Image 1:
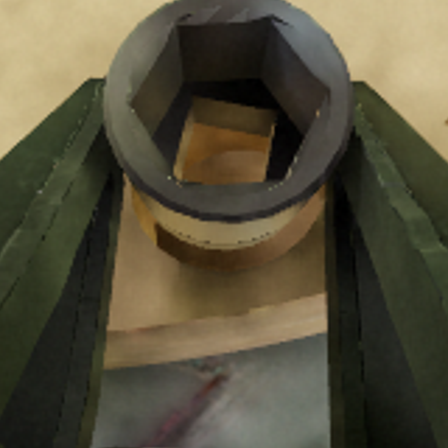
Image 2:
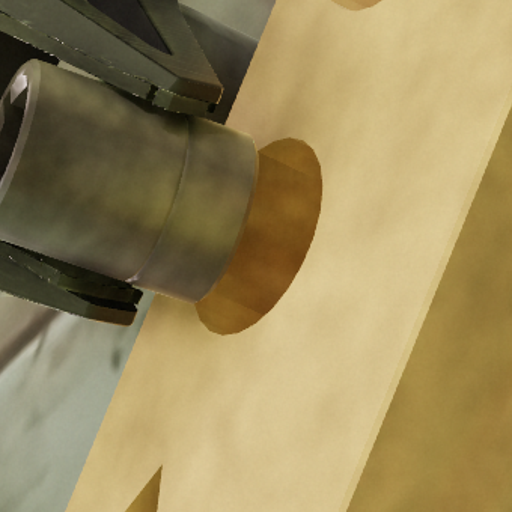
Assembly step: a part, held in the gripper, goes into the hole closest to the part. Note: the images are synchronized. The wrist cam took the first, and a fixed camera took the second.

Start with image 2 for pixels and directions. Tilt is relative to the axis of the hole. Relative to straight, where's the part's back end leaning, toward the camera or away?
It's leaning away from the camera.
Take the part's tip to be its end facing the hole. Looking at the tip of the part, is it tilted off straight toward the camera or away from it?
Toward
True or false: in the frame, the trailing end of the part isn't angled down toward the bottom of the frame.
False
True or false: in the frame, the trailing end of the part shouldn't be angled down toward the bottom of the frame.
True
